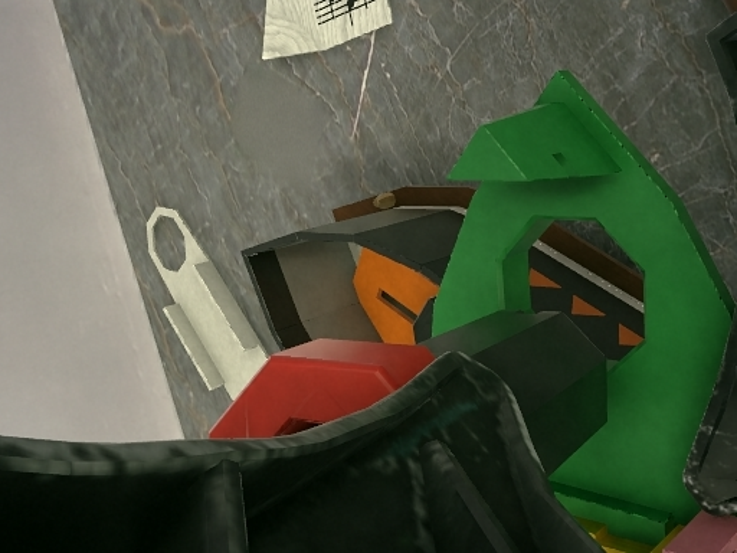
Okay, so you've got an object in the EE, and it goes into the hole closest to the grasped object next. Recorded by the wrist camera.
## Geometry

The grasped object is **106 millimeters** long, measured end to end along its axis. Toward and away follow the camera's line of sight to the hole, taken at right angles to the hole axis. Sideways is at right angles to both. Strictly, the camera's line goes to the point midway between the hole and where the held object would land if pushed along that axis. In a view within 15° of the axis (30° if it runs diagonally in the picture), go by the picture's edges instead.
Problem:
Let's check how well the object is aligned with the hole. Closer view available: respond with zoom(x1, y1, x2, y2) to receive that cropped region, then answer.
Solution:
zoom(287, 103, 737, 553)
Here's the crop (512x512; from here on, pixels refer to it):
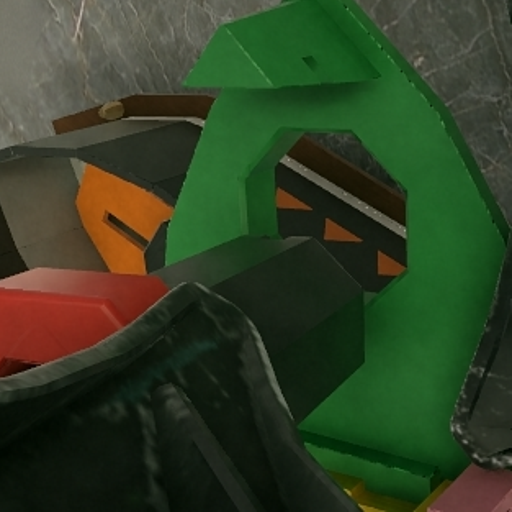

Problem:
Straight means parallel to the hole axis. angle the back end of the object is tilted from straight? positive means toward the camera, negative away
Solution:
+12.9°

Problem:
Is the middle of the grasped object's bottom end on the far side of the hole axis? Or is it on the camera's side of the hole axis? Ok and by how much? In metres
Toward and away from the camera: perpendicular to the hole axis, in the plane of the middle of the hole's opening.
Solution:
Far side, 0.013 m

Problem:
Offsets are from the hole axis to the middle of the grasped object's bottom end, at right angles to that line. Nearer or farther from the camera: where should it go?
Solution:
nearer

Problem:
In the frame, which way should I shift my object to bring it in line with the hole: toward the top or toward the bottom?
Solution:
top

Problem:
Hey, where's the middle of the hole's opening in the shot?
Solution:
[319, 222]

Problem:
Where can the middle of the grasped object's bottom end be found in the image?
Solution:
[285, 315]

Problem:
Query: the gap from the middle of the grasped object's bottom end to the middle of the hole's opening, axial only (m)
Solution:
0.013 m

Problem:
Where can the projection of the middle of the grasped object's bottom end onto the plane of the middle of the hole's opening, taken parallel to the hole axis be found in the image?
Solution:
[312, 300]
